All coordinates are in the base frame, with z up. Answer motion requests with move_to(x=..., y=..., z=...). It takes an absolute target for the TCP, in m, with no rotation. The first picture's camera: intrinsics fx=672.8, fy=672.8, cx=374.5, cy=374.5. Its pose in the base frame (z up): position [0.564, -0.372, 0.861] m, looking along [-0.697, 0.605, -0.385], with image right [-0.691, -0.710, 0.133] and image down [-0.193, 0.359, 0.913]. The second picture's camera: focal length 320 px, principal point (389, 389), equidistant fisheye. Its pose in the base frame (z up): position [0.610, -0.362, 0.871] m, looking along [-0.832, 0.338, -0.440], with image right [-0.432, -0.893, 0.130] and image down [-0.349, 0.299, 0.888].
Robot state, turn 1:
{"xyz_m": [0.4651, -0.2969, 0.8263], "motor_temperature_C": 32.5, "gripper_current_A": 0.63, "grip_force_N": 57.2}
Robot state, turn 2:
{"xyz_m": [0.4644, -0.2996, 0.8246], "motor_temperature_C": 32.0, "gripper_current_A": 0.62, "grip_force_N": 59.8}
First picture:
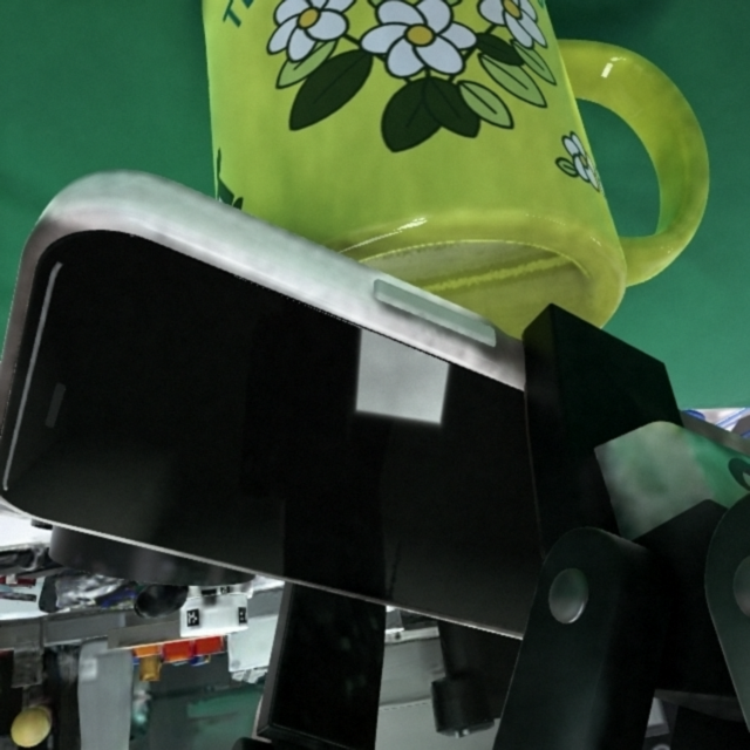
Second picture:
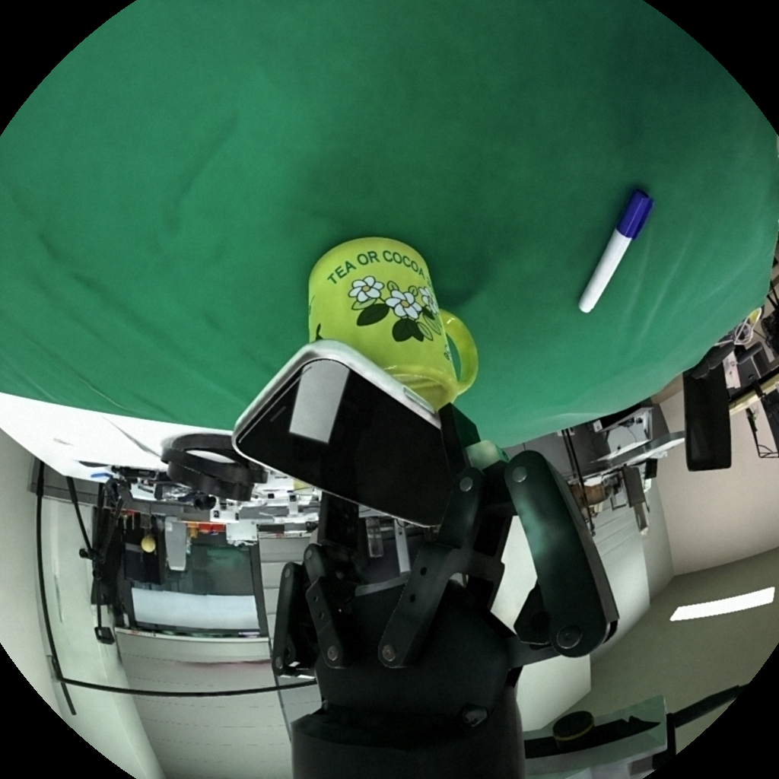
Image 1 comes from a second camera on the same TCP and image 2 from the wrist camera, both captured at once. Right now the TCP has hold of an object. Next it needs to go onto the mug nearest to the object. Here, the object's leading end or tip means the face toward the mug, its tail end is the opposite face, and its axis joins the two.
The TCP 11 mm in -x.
move_to(x=0.4534, y=-0.2996, z=0.8246)
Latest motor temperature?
32.0 C
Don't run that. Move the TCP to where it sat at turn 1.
move_to(x=0.4651, y=-0.2969, z=0.8263)
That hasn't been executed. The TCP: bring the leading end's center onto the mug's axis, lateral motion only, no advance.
move_to(x=0.4496, y=-0.2978, z=0.8246)
